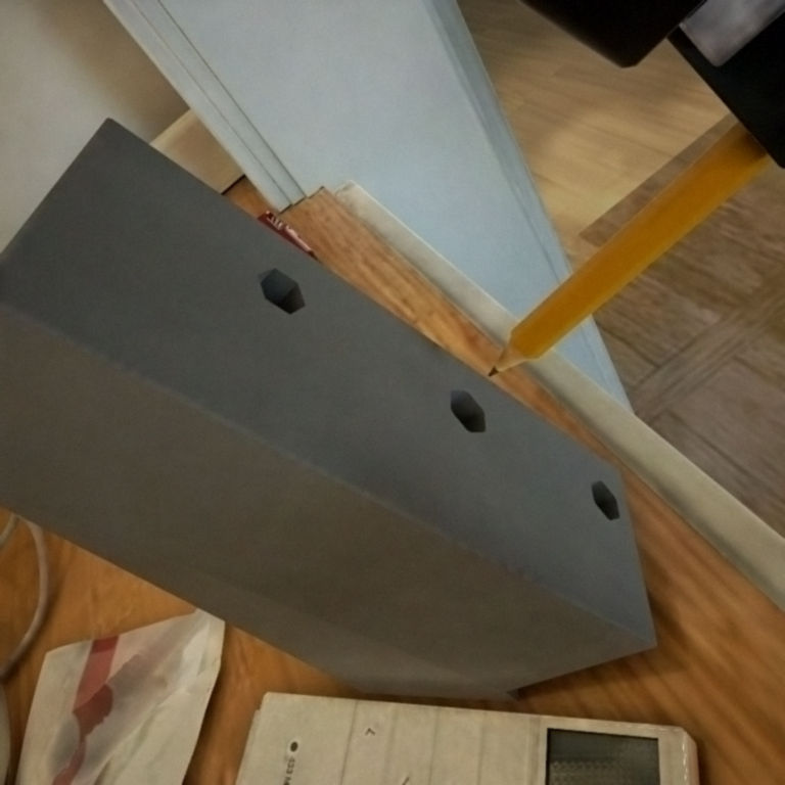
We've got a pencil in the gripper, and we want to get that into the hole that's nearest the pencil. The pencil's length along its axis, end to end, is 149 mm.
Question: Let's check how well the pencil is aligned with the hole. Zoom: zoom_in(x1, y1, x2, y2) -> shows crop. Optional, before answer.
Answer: zoom_in(340, 250, 640, 550)
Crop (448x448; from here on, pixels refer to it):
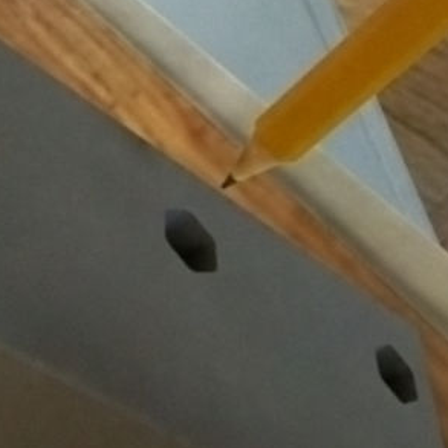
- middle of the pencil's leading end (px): (222, 187)
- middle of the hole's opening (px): (191, 240)
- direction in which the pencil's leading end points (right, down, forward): [-0.53, 0.54, 0.66]
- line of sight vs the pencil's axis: 56.0°
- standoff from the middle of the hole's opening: 10 mm
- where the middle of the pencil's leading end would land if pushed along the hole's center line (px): (175, 220)

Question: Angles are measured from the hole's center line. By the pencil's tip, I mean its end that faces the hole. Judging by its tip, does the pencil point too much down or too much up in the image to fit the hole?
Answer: down

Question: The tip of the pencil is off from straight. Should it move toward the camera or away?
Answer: toward

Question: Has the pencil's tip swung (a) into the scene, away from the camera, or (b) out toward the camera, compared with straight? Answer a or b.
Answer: a
